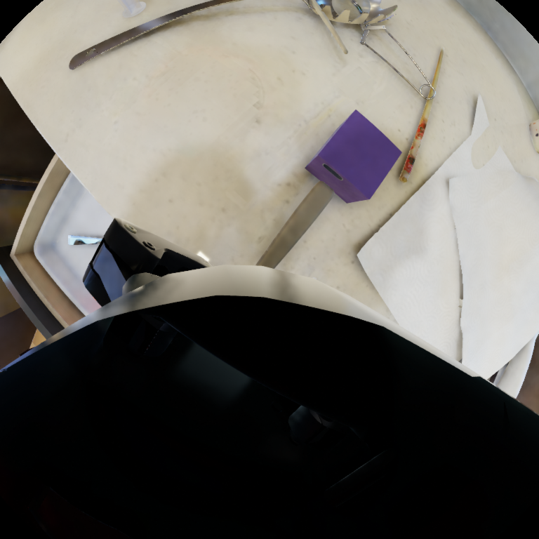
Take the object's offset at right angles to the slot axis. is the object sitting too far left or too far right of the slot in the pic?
too far right

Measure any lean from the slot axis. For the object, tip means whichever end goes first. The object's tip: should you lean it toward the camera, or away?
away

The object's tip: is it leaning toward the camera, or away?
toward

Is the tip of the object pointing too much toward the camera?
Yes
